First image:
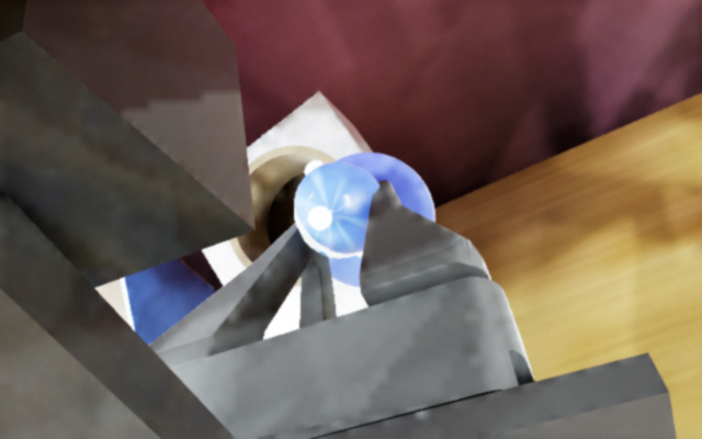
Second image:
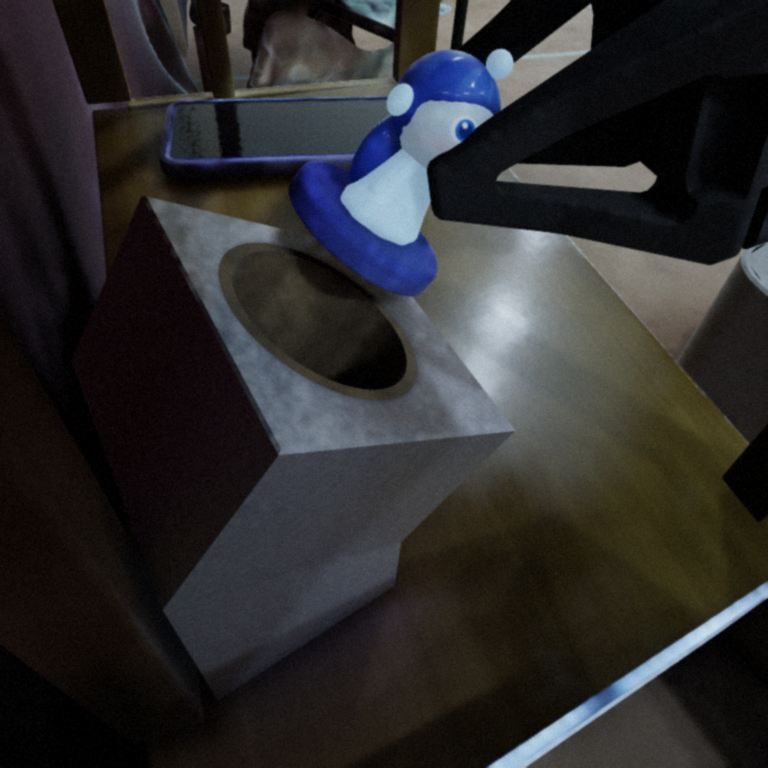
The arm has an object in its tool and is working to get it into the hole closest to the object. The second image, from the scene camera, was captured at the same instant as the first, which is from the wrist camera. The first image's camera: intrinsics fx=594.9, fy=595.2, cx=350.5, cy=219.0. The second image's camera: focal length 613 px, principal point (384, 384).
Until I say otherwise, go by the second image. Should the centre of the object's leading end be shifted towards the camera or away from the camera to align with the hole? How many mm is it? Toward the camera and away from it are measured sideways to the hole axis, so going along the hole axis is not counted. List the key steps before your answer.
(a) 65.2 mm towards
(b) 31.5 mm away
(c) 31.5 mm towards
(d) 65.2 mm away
The second image: leading end at (359, 237), hole at (325, 316)
The first image: leading end at (369, 220), hole at (291, 215)
Let g be the gap along the axis, d the offset away from the second image's camera, and s the offset to the right in the second image
s ≈ -3.9 mm
In the second image it looks 22.7 mm out along the axis: 0.88 g + 0.47 d + 0.01 s = 22.7
In the first image it looks -25.7 mm out along the axis: 0.37 g - 0.93 d - 0.07 s = -25.7
Solving: g = 9.0 mm, d = 31.5 mm
Final answer: c
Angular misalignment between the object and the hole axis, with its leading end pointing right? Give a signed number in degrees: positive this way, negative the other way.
-4
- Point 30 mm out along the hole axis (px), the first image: (258, 205)
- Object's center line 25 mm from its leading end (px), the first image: (350, 218)
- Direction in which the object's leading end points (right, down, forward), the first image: [0.26, 0.03, 0.97]
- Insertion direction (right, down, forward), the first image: [0.25, 0.10, 0.96]
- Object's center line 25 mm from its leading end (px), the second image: (418, 161)
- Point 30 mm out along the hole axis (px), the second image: (397, 211)
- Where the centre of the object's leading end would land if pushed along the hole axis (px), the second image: (342, 263)
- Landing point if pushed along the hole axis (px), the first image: (374, 222)
